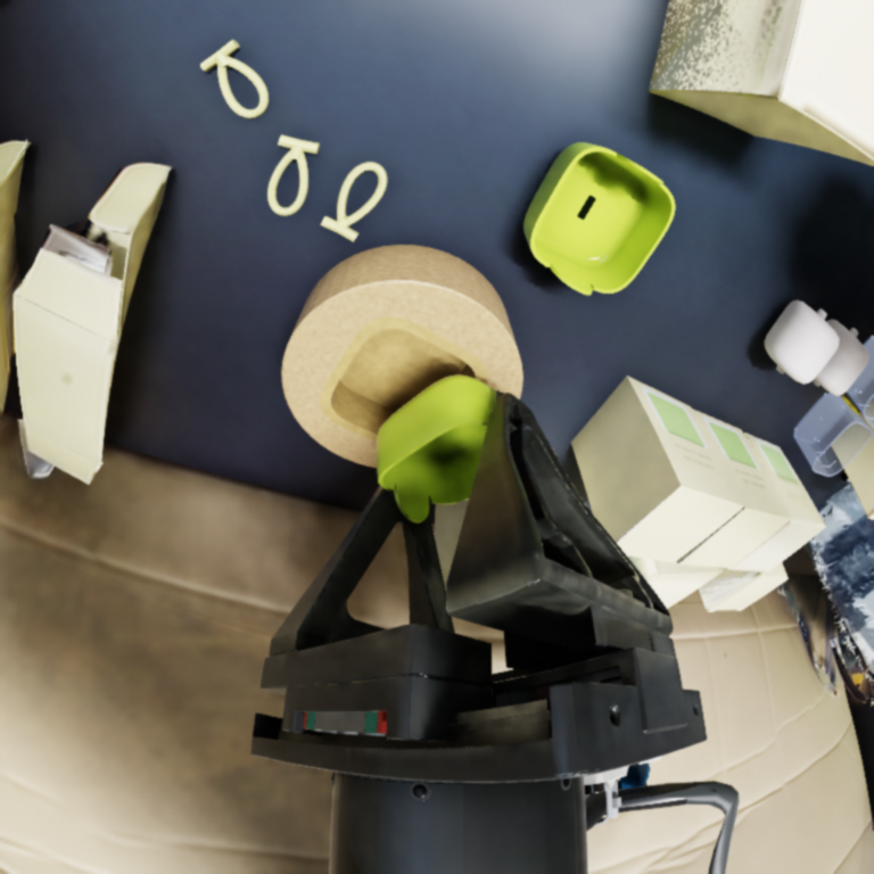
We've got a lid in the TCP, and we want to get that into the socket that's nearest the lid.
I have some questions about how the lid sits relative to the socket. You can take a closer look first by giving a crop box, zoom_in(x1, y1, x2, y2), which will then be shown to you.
zoom_in(270, 220, 720, 670)
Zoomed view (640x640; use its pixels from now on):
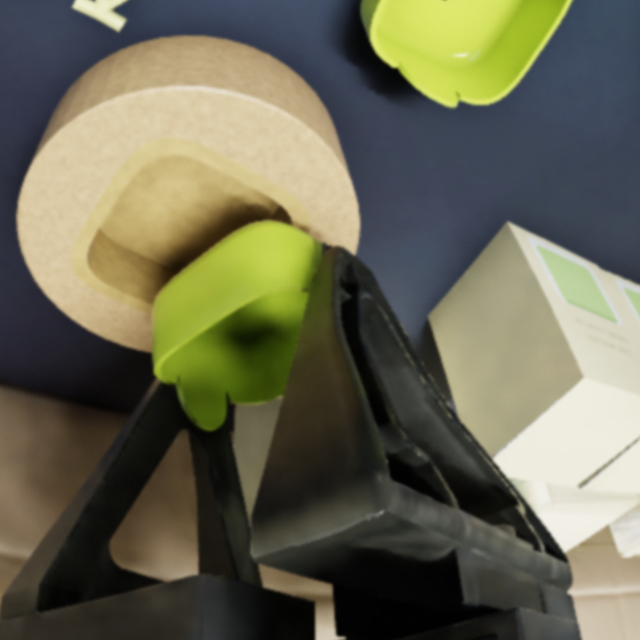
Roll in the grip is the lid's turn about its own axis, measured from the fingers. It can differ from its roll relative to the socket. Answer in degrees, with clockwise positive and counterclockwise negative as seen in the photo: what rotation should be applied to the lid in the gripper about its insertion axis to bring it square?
-2°
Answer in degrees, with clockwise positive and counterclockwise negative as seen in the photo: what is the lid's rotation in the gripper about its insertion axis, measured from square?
+2°
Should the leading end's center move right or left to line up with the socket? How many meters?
0.0164 m left
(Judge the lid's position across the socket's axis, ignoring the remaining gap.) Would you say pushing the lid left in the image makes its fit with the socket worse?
No
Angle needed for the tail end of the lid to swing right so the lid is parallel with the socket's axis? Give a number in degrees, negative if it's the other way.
-7
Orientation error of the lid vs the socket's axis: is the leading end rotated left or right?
Left
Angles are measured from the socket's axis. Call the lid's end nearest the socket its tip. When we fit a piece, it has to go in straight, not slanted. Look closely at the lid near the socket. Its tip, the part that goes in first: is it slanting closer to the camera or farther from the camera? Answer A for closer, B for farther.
A
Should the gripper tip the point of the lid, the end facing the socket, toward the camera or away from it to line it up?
Away from it
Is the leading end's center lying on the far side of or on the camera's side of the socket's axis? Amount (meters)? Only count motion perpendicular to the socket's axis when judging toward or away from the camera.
0.0017 m to the far side
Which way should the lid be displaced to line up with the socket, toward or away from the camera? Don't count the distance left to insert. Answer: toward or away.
toward
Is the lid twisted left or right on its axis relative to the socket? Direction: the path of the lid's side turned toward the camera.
Right
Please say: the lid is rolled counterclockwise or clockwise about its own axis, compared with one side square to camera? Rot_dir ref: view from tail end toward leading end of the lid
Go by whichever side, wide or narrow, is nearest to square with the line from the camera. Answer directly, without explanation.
Counterclockwise
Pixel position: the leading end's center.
[253, 279]
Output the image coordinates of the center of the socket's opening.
[187, 245]
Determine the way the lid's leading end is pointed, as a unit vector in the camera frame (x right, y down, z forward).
[-0.15, -0.82, 0.55]
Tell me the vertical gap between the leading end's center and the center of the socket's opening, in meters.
0.0114
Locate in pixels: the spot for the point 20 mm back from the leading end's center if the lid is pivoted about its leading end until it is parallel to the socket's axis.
[257, 340]
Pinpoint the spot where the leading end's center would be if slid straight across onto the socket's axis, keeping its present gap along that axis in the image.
[185, 275]
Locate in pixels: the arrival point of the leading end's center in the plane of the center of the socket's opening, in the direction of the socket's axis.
[251, 250]
